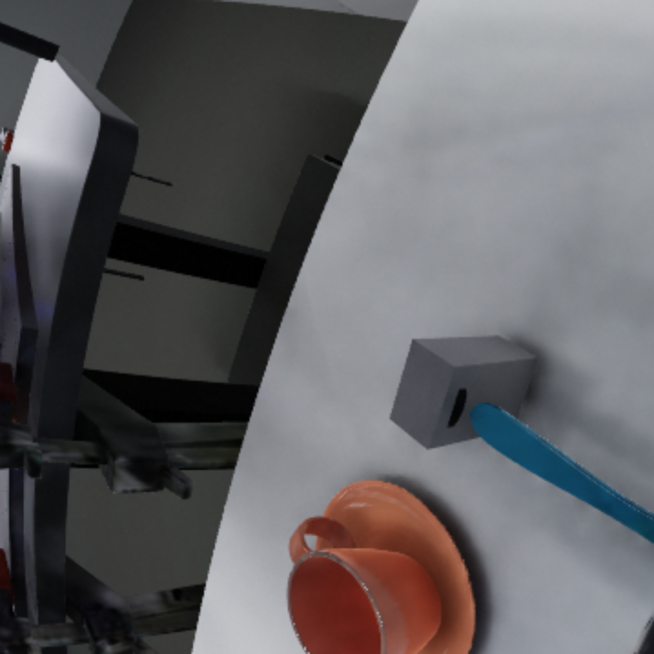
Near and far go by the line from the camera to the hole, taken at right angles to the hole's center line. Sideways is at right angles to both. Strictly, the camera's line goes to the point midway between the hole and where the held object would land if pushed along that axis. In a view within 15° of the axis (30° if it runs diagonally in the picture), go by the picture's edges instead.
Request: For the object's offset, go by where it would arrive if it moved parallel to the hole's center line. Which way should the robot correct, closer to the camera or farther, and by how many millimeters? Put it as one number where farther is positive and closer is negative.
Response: -2 mm
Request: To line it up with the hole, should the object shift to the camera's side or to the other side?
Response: the camera's side
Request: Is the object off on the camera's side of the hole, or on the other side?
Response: the other side
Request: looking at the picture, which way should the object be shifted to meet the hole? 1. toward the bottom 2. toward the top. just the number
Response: 1
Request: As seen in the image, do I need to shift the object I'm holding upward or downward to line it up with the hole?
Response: downward
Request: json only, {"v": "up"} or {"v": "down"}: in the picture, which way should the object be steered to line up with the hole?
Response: {"v": "down"}
